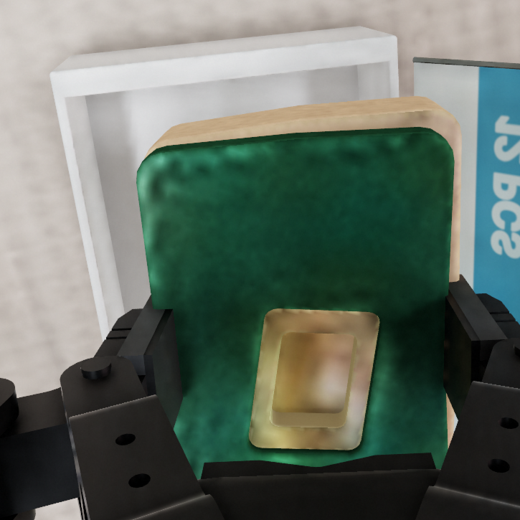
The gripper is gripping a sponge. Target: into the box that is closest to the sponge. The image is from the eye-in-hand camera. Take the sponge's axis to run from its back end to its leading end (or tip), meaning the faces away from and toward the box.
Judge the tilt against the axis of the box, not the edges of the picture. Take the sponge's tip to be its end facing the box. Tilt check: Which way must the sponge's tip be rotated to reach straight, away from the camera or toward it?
The tip must be rotated 5° toward the camera.
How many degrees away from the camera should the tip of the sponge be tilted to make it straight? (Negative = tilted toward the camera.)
-5°
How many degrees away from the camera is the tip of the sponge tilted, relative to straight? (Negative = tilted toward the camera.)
5°
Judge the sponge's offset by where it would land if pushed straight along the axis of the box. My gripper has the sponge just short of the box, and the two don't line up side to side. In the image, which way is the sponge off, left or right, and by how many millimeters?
Right, 10.6 mm
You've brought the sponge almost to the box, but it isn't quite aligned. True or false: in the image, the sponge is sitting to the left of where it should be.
False
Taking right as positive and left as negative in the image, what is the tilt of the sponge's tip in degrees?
9°
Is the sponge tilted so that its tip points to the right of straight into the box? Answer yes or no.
yes
